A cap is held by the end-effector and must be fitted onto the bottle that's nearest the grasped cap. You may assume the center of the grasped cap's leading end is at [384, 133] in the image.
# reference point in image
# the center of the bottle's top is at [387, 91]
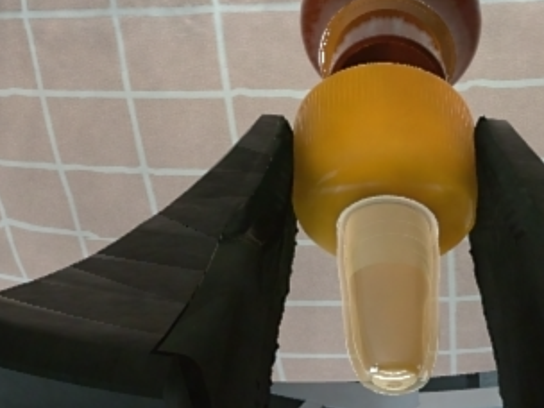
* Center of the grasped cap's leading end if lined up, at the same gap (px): [385, 132]

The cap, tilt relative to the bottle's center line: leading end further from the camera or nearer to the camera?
Nearer

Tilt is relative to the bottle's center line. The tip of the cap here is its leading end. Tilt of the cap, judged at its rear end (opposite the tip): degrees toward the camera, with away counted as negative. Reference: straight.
-16°
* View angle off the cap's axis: 43 degrees
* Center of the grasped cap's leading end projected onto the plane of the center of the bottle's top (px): [385, 92]
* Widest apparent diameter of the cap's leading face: 179 px
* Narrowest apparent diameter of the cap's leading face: 132 px
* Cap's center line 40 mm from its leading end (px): [385, 325]
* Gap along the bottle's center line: 18.6 mm
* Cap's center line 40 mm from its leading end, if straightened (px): [378, 272]

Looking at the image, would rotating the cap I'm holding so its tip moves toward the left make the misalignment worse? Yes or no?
Yes

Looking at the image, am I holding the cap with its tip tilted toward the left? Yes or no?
Yes
